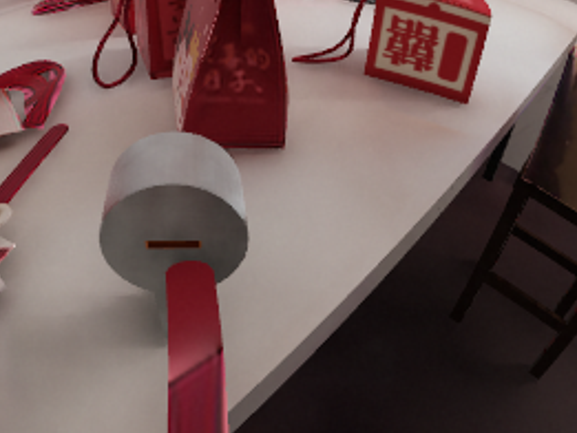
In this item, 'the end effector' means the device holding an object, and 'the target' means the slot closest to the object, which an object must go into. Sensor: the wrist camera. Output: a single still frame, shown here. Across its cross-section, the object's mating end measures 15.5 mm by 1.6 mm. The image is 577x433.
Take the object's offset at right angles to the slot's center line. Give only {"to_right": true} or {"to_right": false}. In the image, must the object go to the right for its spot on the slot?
{"to_right": false}
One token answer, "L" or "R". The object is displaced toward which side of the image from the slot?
R
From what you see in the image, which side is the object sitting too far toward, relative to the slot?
The right
